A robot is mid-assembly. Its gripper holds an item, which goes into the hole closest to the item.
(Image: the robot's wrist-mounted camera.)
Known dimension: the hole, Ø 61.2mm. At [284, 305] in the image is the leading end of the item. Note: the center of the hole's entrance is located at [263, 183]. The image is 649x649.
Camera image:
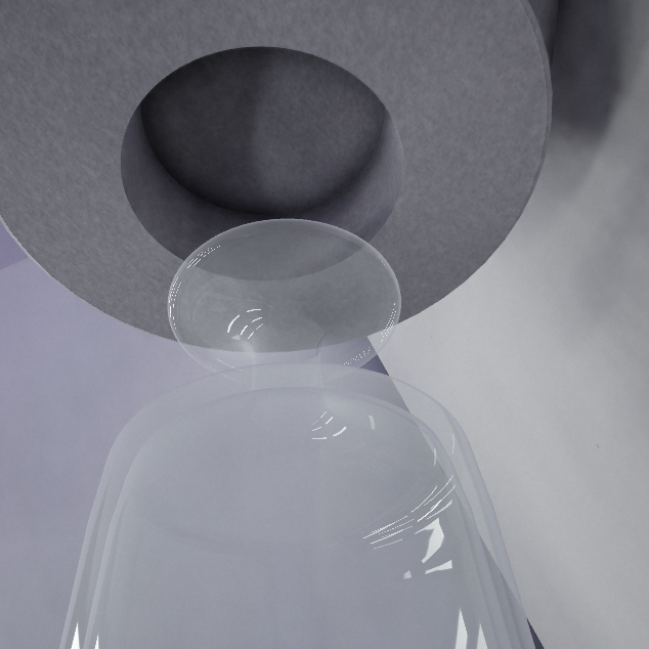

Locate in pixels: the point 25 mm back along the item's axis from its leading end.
[287, 389]
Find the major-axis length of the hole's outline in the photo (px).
283
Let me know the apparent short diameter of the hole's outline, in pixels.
233
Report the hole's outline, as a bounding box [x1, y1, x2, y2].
[121, 47, 403, 280]
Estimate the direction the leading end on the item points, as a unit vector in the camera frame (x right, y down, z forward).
[-0.03, -0.65, 0.76]
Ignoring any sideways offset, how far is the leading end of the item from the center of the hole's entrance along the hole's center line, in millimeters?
7.2 mm
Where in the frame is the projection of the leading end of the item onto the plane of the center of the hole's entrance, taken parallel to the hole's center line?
[284, 284]
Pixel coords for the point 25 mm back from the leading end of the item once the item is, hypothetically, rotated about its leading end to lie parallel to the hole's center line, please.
[287, 392]
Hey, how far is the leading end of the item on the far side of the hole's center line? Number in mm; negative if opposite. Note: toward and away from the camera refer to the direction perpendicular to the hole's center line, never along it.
32.2
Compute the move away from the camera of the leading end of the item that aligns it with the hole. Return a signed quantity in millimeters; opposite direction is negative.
-32.2
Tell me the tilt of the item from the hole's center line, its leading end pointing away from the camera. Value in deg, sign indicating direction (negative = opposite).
2
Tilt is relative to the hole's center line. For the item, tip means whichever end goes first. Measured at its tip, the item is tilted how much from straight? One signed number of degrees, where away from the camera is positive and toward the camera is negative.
+2°
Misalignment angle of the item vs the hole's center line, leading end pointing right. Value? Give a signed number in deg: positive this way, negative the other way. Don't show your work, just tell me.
0
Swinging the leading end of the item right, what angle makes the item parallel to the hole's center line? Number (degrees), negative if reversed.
0
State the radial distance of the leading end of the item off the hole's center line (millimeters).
32.5
